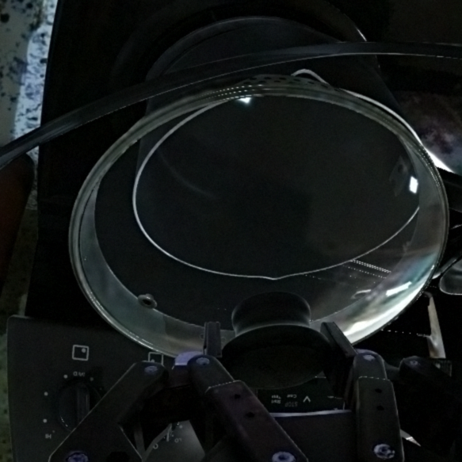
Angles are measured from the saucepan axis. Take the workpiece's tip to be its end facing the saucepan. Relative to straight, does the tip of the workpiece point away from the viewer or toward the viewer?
away
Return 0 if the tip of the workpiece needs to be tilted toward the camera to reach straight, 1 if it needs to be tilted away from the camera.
0
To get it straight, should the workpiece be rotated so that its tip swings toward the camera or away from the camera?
Toward the camera
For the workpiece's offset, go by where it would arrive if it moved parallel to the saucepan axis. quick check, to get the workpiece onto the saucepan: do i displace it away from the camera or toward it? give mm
away from the camera, 22 mm
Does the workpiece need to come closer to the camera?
No.
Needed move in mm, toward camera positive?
-22 mm
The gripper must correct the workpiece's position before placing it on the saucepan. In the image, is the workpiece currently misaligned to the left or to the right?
To the left
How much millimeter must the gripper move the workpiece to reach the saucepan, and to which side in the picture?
19 mm to the right
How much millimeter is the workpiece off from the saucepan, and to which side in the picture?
19 mm to the left
